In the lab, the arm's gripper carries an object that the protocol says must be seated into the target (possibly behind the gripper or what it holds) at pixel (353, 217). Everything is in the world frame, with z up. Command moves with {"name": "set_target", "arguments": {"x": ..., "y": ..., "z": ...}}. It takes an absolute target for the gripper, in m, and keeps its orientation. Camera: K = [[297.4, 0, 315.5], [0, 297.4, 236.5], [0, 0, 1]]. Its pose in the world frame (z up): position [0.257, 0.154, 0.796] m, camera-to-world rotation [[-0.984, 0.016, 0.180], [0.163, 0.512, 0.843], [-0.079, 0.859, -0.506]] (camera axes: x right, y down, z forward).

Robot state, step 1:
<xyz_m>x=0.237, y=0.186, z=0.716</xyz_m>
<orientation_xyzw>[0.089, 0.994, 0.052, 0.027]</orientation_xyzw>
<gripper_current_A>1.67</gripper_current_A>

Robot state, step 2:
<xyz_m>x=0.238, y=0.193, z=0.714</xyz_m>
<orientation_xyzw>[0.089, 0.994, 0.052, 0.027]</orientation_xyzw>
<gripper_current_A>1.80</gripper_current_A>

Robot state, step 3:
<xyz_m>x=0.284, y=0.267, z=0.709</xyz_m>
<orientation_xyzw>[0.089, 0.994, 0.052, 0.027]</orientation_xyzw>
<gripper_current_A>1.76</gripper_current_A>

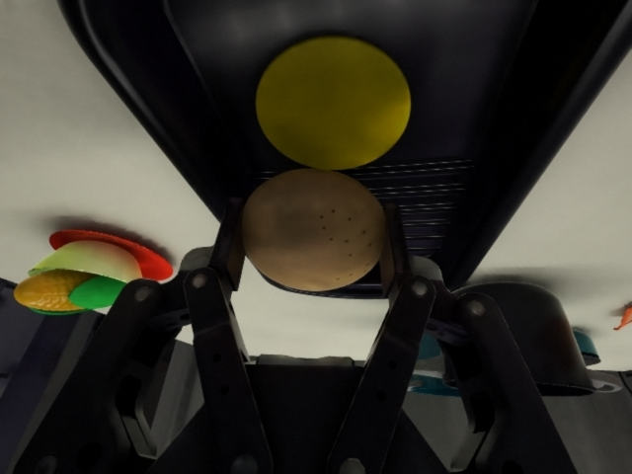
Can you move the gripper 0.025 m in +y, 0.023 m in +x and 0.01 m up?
{"name": "set_target", "arguments": {"x": 0.307, "y": 0.292, "z": 0.719}}
